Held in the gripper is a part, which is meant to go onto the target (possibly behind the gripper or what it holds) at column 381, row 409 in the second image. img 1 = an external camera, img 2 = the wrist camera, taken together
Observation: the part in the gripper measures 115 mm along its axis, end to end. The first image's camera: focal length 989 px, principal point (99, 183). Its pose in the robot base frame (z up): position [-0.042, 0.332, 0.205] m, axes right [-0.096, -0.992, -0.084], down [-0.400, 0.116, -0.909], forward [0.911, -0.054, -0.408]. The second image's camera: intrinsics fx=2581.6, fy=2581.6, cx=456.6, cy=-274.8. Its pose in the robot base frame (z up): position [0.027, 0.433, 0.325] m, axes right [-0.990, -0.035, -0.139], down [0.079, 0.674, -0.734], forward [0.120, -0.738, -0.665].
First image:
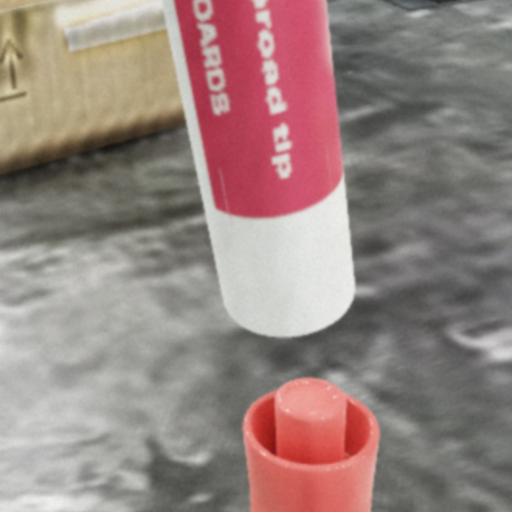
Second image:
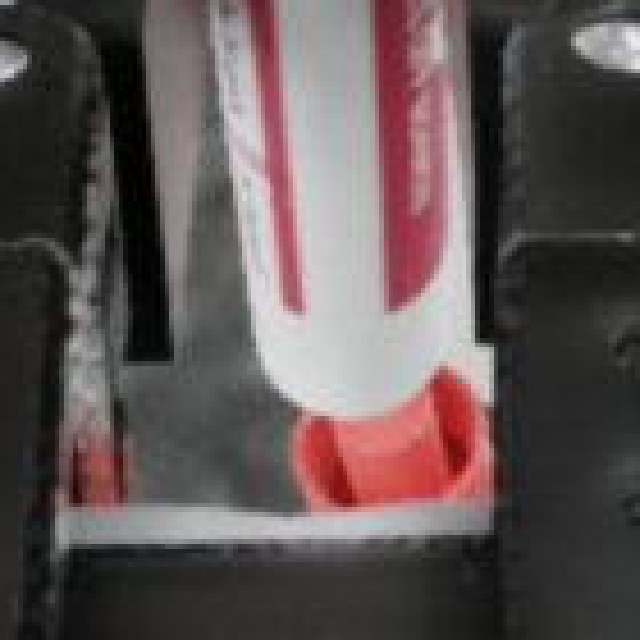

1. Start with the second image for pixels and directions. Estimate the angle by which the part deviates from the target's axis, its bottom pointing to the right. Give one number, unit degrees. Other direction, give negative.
-5
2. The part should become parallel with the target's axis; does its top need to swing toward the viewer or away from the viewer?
away
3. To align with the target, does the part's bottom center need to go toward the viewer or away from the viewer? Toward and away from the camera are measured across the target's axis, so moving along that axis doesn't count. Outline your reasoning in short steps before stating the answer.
The second image: bottom at (352, 331), target at (381, 409)
The first image: bottom at (288, 294), target at (310, 396)
Let g be the gap along the axis, d the offset away from the second image's camera, and s the offset to the right in the second image
s ≈ -0.6 mm
In the second image it looks 7.1 mm out along the axis: 0.56 g + 0.83 d = 7.1
In the first image it looks 12.9 mm out along the axis: 0.8 g + 0.33 d - 0.5 s = 12.9
Solving: g = 16.9 mm, d = -2.9 mm
=> away
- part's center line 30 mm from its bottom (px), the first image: (258, 97)
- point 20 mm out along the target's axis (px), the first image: (310, 270)
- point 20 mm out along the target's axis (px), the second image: (344, 282)
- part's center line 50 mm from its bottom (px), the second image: (331, 26)
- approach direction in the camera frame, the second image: [0.14, 0.73, 0.66]
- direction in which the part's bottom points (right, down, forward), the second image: [0.00, 0.63, 0.78]
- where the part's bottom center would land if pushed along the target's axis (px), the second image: (382, 437)
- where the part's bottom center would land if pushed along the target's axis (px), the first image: (289, 401)
